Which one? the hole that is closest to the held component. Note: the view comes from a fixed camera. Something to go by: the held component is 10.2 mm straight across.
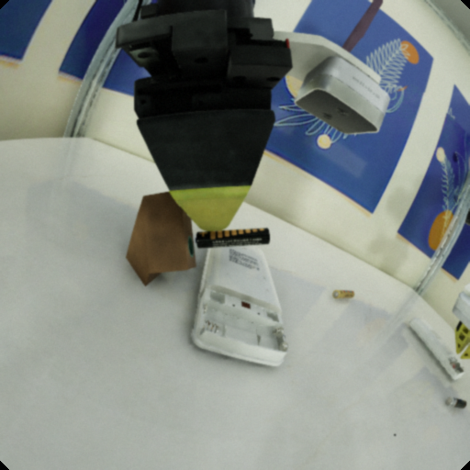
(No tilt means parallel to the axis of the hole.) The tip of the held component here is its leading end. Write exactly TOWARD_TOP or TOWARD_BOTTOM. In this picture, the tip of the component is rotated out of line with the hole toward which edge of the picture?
TOWARD_TOP
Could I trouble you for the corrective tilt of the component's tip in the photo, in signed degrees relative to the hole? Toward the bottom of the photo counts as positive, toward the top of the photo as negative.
+3°
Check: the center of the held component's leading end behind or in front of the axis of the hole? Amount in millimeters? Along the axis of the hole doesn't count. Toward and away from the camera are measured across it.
Hard to tell from this view: probably between 6.0 mm in front and 6.0 mm behind. A closer look or another angle would help.
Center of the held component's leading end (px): (195, 240)
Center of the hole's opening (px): (190, 246)
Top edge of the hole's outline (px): (189, 237)
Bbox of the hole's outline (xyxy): [188, 237, 193, 255]
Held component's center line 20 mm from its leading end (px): (228, 238)
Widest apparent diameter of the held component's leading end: 16 px
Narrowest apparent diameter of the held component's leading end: 2 px
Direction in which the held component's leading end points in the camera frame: [-1.00, 0.06, -0.04]
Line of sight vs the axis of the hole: 77°
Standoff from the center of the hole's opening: 3.6 mm
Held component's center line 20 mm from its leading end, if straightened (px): (228, 236)
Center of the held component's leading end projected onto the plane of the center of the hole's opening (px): (189, 241)
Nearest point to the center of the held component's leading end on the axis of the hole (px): (196, 245)
